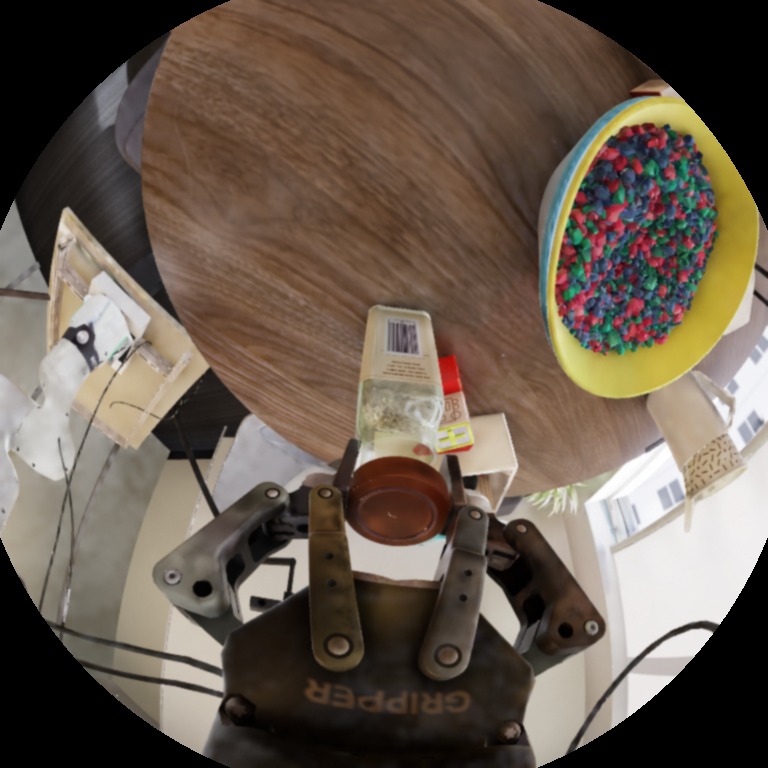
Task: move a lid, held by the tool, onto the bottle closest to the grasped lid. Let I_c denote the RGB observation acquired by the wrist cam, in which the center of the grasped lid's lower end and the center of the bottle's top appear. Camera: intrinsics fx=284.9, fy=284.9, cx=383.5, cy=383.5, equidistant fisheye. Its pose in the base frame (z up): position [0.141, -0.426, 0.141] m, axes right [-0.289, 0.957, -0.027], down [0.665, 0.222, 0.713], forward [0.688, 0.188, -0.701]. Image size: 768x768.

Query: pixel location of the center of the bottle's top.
[397, 458]

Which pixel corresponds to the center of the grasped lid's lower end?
[397, 496]

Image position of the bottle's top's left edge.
[356, 458]

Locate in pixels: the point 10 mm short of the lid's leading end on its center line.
[396, 512]

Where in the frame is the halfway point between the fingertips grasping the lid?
[400, 461]

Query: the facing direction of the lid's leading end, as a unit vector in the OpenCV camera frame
[0.08, -0.37, 0.93]

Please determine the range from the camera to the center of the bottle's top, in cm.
13.7 cm

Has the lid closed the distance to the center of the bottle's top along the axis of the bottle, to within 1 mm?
no

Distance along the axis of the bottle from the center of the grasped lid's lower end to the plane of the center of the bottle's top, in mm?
19.2 mm

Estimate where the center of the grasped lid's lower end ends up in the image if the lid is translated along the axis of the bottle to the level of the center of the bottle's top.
[397, 459]

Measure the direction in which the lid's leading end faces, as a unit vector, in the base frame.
[0.37, 0.17, -0.91]

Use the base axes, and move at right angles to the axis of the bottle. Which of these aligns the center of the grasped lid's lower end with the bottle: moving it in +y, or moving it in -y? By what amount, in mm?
-y, 0.4 mm

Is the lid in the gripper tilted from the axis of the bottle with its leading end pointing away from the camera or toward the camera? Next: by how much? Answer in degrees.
away, 24 degrees

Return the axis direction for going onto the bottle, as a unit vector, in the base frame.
[0.00, 0.00, -1.00]

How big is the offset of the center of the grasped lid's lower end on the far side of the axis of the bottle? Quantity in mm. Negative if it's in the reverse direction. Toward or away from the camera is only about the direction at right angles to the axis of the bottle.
0.5
